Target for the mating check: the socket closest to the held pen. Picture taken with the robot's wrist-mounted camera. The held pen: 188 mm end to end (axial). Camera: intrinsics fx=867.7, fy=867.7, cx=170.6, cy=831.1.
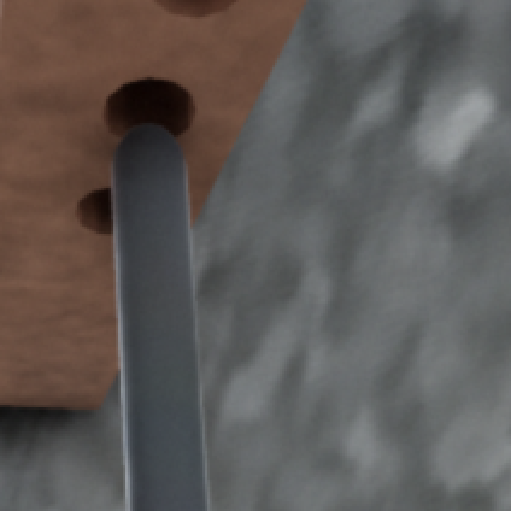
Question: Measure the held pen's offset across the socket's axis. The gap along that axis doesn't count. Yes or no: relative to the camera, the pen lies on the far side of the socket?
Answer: Yes
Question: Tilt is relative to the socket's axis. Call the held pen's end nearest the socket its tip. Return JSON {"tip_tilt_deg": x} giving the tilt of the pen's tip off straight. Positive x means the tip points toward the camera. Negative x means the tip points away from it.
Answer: {"tip_tilt_deg": -16}
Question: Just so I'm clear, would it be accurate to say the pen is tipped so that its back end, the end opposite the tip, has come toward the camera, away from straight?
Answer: Yes
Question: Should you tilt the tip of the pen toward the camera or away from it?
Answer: toward
